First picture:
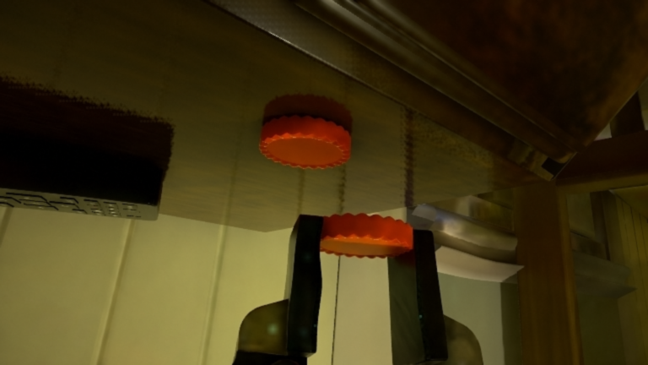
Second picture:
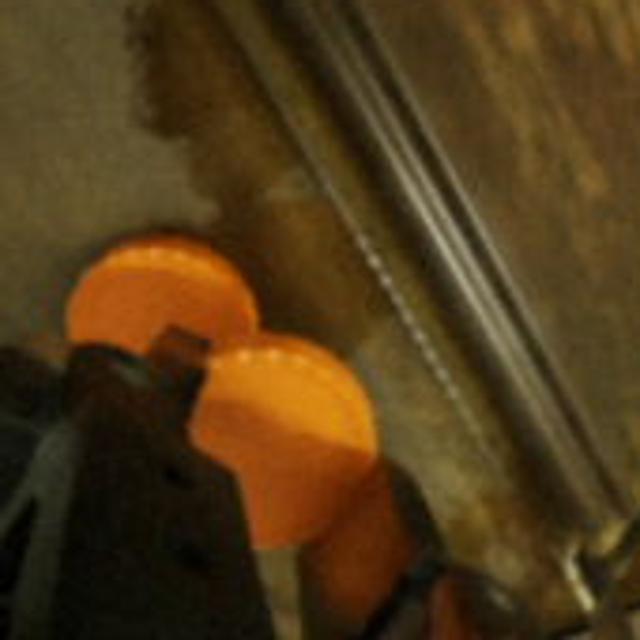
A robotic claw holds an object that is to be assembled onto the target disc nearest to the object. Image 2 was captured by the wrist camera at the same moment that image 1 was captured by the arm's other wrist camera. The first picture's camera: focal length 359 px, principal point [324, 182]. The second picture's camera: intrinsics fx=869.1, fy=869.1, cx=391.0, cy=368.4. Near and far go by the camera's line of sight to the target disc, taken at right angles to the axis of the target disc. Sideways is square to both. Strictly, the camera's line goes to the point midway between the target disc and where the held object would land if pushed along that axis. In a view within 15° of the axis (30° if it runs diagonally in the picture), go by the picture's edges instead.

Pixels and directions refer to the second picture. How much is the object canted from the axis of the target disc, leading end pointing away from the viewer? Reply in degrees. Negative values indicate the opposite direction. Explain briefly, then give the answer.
If it were straight, the object would be seen about 31° from end-on
It's seen about 26° from end-on
Its back end leans 31 - 26 = 5° toward the viewer, so its leading end points away from the viewer
=> +5
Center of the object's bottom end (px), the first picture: [361, 227]
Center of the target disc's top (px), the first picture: [304, 154]
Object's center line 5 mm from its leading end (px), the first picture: [360, 243]
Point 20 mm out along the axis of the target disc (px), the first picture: [299, 209]
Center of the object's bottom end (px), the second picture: [266, 433]
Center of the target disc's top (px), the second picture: [160, 336]
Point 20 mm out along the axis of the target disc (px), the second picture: [132, 389]
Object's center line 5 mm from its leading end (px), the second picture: [263, 448]
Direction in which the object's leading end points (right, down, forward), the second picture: [-0.06, -0.37, 0.93]
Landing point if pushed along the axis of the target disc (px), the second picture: [281, 361]
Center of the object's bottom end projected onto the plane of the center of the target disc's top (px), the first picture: [364, 154]

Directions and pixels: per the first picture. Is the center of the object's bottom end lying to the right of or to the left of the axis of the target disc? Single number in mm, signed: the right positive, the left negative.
+20.6

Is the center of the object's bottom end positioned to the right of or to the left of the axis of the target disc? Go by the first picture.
Right
